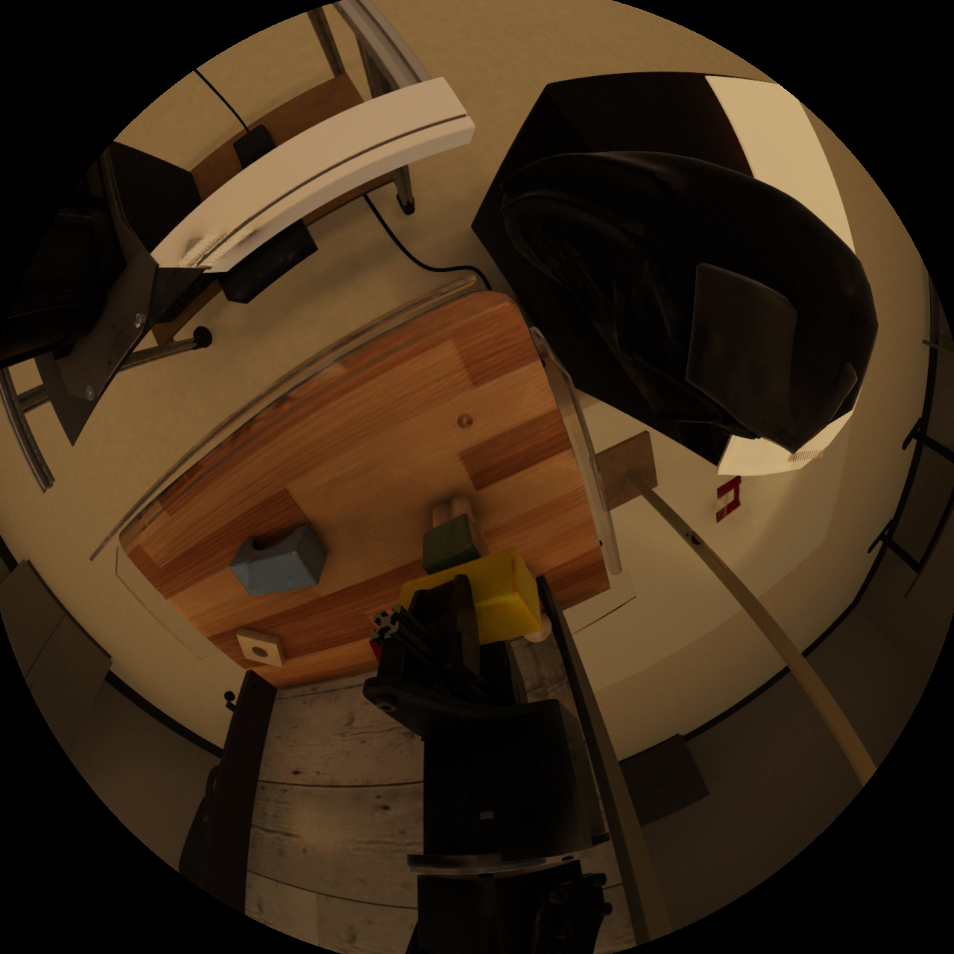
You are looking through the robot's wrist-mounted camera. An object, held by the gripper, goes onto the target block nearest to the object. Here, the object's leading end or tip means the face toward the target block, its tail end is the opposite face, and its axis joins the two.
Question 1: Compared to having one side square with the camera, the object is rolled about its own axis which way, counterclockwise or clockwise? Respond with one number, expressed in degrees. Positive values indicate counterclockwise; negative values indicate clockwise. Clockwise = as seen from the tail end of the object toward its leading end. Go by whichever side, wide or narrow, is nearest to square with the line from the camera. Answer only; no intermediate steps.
31
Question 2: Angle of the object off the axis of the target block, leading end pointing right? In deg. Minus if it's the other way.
10
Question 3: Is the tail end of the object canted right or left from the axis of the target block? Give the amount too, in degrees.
Left, 10°
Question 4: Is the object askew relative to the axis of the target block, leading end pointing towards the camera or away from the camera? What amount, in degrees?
Towards, 2°
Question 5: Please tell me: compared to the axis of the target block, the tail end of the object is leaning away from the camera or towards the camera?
Away
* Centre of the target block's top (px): (460, 574)
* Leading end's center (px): (469, 584)
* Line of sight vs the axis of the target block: 43°
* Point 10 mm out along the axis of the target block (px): (462, 588)
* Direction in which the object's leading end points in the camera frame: [0.04, -0.49, 0.87]
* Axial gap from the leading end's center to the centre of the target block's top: 7.6 mm
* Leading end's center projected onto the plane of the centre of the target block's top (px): (467, 573)
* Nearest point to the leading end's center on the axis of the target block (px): (461, 585)
